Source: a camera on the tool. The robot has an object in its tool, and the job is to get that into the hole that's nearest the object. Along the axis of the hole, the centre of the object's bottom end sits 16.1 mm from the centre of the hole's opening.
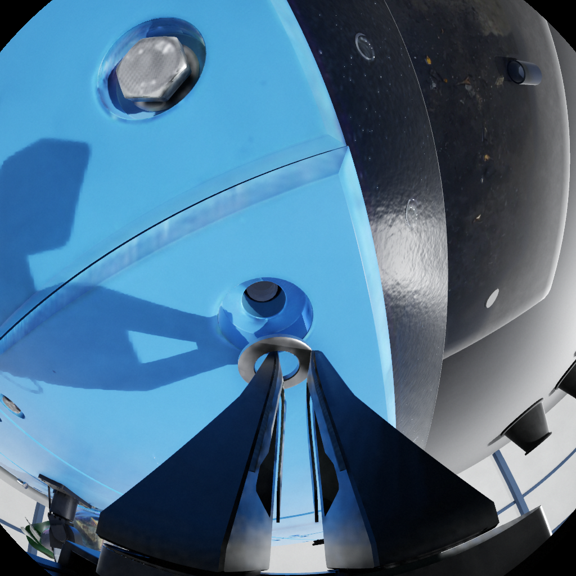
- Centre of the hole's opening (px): (265, 320)
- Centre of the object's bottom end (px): (276, 362)
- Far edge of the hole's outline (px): (269, 354)
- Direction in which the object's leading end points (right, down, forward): [-0.13, -0.48, 0.87]
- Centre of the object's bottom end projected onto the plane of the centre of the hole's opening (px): (273, 336)

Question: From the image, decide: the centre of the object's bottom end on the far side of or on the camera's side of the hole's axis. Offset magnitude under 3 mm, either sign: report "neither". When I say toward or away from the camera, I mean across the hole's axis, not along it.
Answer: Far side

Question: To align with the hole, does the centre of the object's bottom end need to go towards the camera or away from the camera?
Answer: Towards
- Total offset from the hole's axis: 9.5 mm
